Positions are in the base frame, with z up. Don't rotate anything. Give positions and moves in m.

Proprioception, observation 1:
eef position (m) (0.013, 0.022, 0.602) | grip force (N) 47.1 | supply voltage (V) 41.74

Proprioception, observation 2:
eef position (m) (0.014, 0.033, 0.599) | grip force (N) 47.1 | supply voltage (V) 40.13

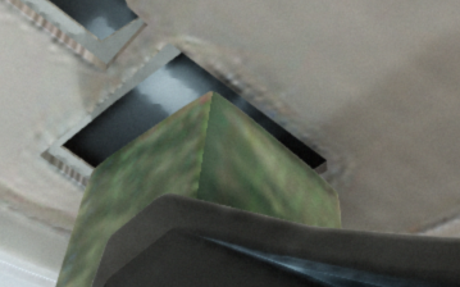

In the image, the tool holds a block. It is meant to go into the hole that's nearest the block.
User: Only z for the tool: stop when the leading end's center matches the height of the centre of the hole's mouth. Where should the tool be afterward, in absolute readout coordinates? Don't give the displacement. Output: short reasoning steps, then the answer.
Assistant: Now at (0.014, 0.033, 0.599)
Move by (0.000, 0.000, -0.004)
x: 0.014 + 0.000 = 0.014
y: 0.033 + 0.000 = 0.033
z: 0.599 - 0.004 = 0.595
Answer: (0.014, 0.033, 0.595)
